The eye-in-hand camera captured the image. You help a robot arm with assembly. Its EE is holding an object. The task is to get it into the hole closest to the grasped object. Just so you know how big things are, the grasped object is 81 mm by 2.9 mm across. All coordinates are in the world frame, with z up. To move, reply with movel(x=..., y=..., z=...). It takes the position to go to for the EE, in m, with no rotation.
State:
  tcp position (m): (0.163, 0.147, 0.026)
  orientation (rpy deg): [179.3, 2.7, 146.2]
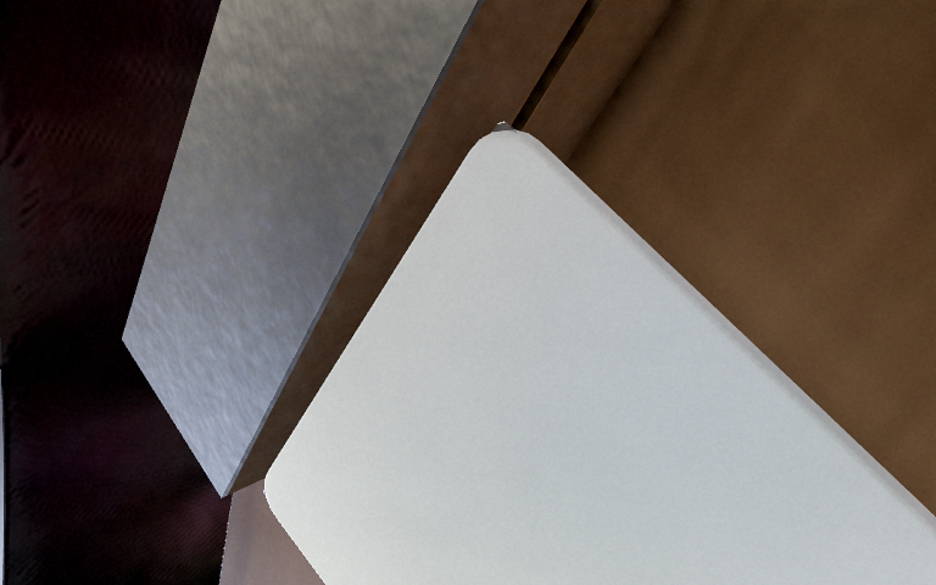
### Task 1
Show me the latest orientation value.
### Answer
[179.3, 2.7, 146.2]
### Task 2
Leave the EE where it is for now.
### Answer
movel(x=0.163, y=0.147, z=0.026)
